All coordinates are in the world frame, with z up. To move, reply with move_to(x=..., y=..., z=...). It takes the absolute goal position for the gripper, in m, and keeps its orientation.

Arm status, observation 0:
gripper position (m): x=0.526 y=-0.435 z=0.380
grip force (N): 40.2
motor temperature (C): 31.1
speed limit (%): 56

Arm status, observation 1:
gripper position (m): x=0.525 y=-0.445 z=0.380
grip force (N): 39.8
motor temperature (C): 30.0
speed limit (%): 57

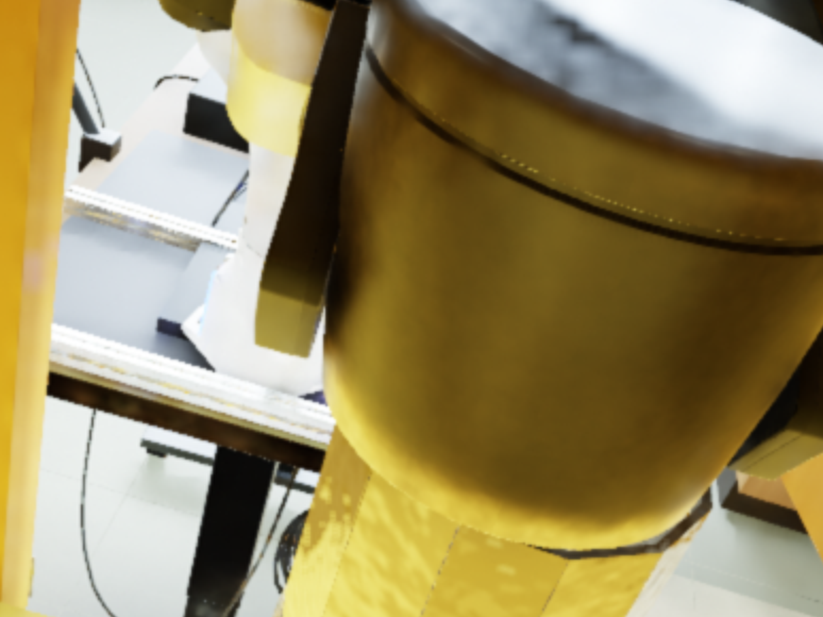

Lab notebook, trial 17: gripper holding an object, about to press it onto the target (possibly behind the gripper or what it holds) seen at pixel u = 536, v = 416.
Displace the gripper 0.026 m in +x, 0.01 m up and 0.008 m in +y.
move_to(x=0.551, y=-0.437, z=0.390)

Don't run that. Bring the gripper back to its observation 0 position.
move_to(x=0.526, y=-0.435, z=0.380)
